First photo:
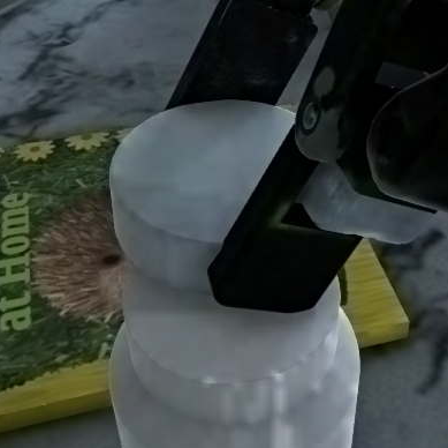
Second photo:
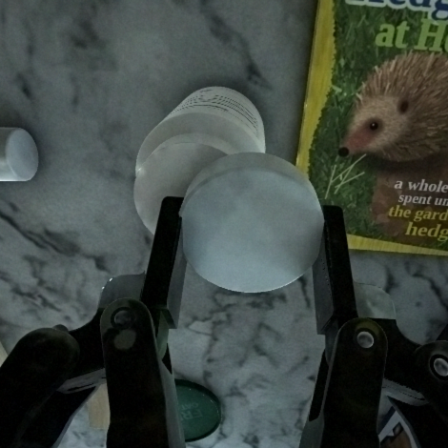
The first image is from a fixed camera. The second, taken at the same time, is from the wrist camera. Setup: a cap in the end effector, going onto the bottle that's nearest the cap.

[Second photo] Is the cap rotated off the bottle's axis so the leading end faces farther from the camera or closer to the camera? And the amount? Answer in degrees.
2.5 deg closer
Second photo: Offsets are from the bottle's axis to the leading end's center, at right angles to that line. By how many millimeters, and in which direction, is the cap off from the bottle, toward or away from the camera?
1.0 mm away from the camera
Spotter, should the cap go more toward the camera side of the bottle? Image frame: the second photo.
Yes
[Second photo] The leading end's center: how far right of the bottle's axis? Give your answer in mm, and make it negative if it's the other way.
20.2
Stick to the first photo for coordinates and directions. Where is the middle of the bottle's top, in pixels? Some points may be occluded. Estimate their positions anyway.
(232, 289)
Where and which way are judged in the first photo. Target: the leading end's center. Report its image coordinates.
(228, 211)
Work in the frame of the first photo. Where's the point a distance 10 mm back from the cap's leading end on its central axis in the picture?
(229, 174)
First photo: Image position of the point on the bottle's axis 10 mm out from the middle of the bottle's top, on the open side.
(230, 252)
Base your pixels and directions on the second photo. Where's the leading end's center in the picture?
(251, 217)
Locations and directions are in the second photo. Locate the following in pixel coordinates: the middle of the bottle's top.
(194, 201)
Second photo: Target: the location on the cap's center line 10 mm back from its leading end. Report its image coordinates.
(251, 232)
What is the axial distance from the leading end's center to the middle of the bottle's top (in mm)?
1.4
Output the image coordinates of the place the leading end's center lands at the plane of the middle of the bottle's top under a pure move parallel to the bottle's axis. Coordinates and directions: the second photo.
(251, 215)
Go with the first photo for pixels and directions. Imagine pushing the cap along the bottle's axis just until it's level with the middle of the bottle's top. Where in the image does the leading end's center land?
(228, 216)
